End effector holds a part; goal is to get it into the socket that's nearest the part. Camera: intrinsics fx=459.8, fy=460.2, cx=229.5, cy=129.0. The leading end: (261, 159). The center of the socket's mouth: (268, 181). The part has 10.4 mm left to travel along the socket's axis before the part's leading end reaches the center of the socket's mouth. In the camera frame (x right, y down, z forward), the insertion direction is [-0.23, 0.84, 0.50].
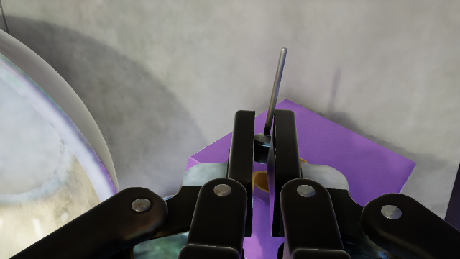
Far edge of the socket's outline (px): (271, 173)
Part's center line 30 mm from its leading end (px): (279, 73)
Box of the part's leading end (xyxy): [250, 155, 271, 164]
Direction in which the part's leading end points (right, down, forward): [-0.16, 0.92, 0.36]
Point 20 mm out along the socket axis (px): (284, 134)
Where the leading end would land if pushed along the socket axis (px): (253, 183)
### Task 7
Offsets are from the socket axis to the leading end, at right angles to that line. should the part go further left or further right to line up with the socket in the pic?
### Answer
further right
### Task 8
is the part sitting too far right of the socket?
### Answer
no
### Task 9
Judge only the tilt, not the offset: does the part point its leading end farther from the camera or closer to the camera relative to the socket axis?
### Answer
Closer
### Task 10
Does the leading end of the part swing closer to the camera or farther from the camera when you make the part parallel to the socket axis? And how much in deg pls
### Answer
Farther, 8 degrees
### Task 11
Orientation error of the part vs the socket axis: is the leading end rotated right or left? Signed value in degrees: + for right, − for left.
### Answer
6
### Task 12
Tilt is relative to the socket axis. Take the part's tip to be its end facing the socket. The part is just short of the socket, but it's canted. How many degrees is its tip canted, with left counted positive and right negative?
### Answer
-6°
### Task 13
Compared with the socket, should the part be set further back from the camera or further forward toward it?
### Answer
Further back
